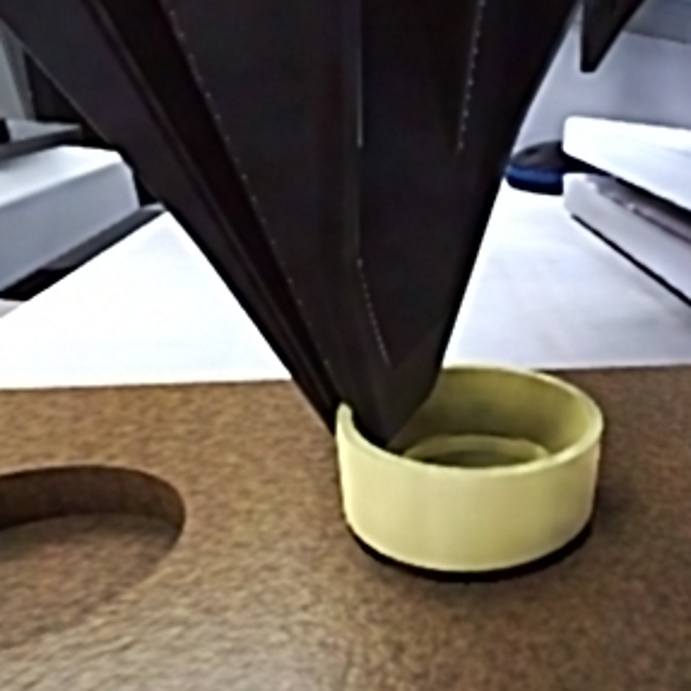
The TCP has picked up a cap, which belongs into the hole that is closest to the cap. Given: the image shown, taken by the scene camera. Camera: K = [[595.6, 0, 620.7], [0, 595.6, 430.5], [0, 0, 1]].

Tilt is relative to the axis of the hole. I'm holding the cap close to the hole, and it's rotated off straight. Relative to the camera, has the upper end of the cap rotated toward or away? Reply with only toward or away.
away

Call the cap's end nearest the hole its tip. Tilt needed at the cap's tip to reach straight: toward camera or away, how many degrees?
Away, 2°

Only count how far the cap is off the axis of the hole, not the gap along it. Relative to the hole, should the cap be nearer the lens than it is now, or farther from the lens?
Farther

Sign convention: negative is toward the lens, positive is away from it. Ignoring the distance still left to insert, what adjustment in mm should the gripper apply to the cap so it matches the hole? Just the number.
2.1

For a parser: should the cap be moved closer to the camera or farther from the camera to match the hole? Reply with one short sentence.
It should be moved farther from the camera.

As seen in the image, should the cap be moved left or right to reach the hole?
Right
